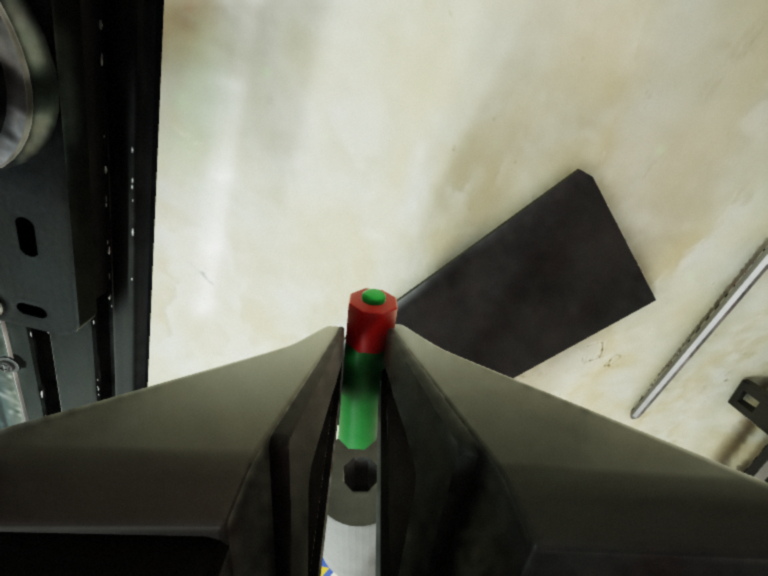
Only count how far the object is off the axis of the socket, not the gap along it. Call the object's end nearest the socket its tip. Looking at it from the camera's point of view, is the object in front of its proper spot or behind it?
front
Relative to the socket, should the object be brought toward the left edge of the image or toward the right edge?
It should be brought toward the right edge.
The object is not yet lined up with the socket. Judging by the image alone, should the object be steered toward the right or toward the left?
Toward the right
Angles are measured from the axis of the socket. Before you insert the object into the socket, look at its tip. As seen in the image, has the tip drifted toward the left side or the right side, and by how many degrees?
The left side, 5 degrees
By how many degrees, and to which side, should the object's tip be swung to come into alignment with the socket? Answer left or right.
5 degrees, right
